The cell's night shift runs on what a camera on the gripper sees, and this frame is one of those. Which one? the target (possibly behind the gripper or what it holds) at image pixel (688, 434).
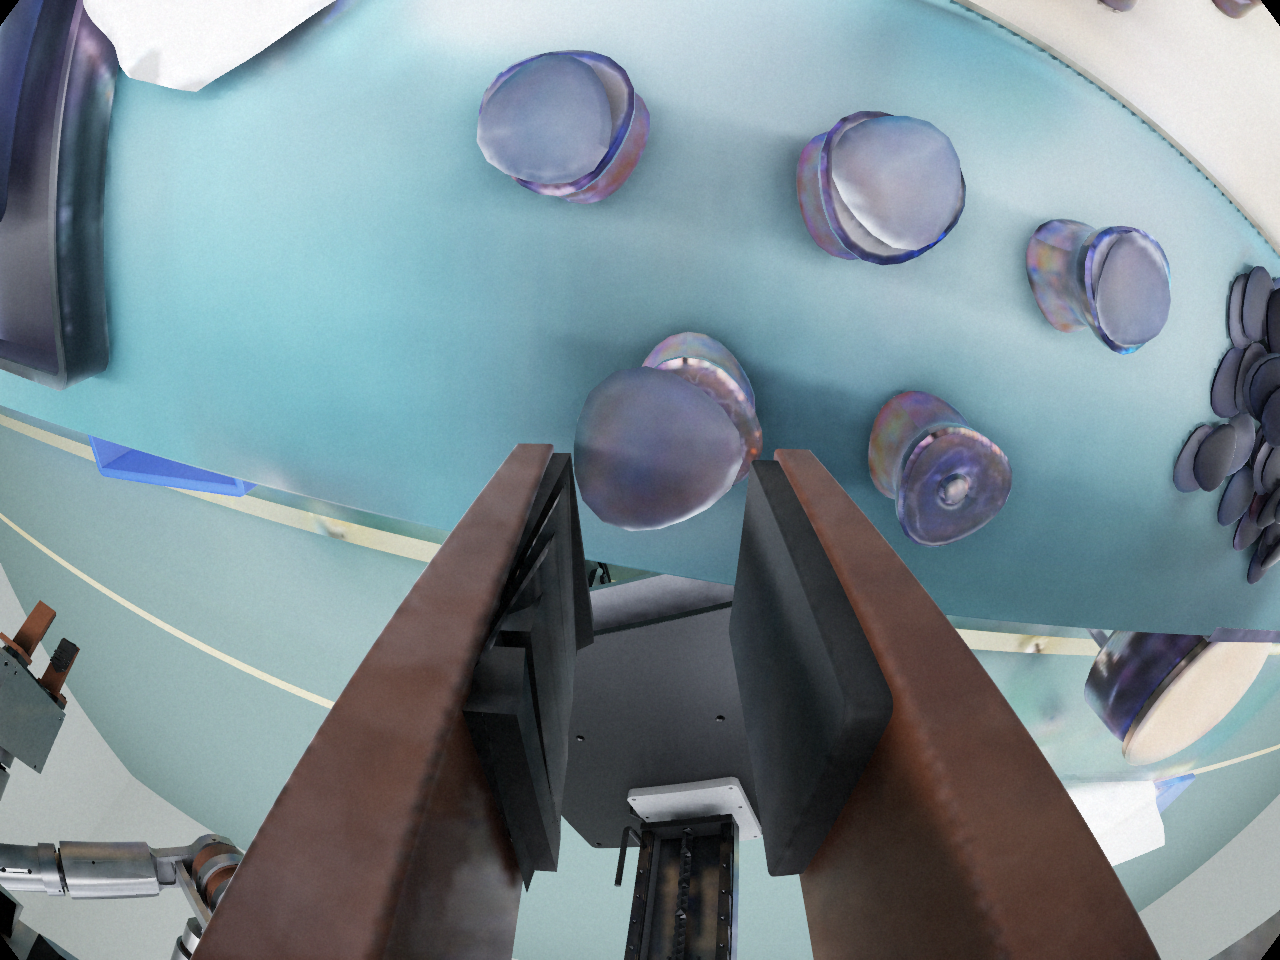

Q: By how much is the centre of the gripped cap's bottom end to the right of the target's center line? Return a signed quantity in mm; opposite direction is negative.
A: -4.4
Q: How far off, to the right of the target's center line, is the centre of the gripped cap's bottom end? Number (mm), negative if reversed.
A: -4.4
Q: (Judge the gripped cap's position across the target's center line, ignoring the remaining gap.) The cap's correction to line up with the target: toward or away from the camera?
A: Away
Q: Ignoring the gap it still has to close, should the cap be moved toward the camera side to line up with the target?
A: No
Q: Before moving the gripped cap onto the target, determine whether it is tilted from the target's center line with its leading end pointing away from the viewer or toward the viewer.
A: Away
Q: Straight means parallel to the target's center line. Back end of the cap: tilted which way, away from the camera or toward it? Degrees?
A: Toward the camera, 7°
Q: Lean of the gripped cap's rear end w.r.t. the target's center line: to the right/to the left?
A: Right
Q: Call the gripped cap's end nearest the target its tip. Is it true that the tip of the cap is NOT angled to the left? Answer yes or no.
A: no
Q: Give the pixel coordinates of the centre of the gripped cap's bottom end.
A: (653, 451)
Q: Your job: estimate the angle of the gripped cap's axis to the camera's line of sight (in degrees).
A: 17
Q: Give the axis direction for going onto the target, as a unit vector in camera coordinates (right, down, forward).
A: [0.11, -0.44, 0.89]
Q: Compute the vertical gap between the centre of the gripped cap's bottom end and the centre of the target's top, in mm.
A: 19.6
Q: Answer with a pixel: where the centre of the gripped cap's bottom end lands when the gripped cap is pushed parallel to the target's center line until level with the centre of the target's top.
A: (664, 400)
